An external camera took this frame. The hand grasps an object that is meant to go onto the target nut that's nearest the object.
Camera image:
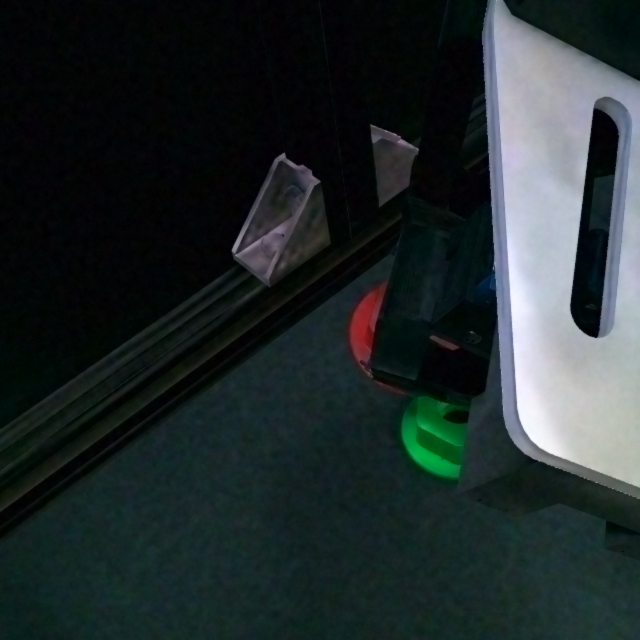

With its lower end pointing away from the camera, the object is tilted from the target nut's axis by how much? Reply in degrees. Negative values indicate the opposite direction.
12
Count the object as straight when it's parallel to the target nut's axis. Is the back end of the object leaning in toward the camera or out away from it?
toward
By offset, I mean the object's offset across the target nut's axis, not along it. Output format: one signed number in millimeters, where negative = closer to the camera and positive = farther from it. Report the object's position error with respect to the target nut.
6.2
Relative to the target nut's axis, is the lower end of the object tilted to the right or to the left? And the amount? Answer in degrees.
9° left
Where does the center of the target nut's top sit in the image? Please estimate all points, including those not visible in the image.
(459, 404)
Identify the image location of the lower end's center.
(413, 337)
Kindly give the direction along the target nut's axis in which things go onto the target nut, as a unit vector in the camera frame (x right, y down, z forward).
[0.12, 0.65, 0.75]
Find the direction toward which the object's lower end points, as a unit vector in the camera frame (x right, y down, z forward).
[-0.03, 0.47, 0.88]
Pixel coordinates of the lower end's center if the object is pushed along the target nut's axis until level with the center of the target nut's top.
(416, 388)
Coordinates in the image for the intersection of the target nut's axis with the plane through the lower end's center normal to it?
(458, 354)
